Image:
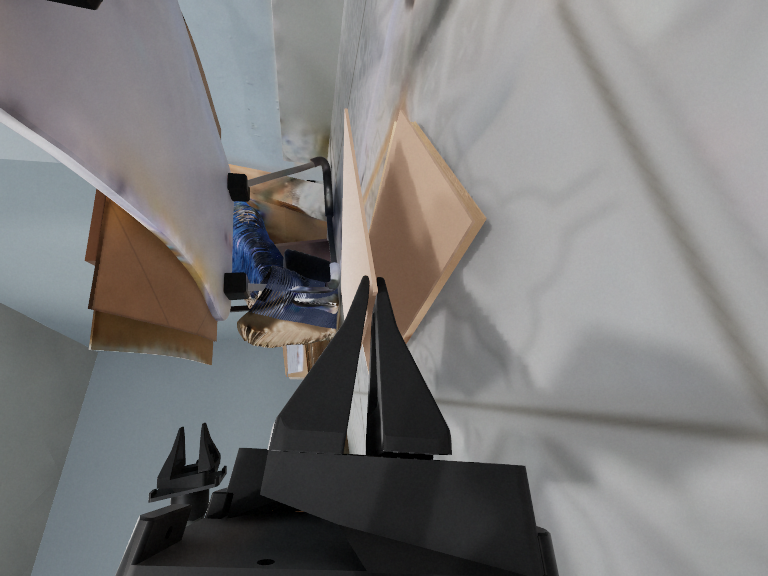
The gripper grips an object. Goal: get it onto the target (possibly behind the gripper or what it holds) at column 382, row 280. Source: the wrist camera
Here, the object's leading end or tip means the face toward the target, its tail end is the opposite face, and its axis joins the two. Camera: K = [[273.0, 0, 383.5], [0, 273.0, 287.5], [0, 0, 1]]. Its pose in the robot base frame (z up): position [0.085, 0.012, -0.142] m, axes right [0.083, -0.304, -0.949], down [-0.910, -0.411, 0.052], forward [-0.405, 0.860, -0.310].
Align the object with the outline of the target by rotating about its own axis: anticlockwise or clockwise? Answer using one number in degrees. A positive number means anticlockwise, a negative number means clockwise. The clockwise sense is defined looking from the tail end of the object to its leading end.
+9
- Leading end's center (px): [350, 288]
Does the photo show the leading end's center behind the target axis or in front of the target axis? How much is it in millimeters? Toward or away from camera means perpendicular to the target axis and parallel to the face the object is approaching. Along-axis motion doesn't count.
Unclear from this view: somewhere between 3.0 mm in front and 11.0 mm behind. I'd look again from closer, or from another side.
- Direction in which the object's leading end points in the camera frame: [0.98, -0.07, 0.20]
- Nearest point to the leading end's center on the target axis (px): [350, 281]
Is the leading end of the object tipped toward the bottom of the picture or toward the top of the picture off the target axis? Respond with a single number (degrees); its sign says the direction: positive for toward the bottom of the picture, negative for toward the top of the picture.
-1
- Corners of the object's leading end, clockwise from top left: [347, 103], [378, 291], [351, 379], [342, 288]
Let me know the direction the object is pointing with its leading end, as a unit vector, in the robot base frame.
[0.07, -0.09, -0.99]
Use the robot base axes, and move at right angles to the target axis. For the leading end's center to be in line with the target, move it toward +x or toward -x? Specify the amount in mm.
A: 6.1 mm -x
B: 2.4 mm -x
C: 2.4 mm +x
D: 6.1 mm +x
D
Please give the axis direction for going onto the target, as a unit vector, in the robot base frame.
[0.00, 0.00, -1.00]
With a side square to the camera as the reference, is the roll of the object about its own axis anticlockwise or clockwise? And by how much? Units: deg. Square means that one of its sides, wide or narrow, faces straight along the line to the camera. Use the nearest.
26° anticlockwise
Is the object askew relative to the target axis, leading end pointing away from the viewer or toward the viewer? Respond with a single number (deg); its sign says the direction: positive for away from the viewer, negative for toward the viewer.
-7
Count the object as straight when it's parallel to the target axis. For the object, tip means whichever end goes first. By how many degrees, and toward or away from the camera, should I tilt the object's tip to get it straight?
7 degrees, away from the camera.
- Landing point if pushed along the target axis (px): [382, 287]
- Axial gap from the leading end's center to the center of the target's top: 32.9 mm
